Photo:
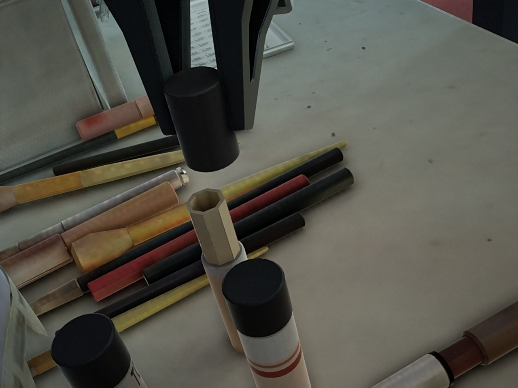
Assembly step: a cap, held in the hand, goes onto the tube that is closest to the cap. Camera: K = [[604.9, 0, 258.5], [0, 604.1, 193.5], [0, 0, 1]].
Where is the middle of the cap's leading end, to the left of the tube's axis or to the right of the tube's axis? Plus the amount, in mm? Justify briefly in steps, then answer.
Leading end at (212, 156), tube at (205, 201)
Gap along the axis ≈ 17.2 mm
Pushed straight on, it lands at (224, 195)
Its miss has a component of 20.1 px to the right
Scale that way ≈ 2.85 px/mm
Offset = 20.1 / 2.85 = 7.1 mm
Final answer: 7.1 mm right
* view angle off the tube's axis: 52 deg
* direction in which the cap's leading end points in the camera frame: [0.17, 0.76, 0.62]
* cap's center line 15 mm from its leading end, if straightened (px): (201, 119)
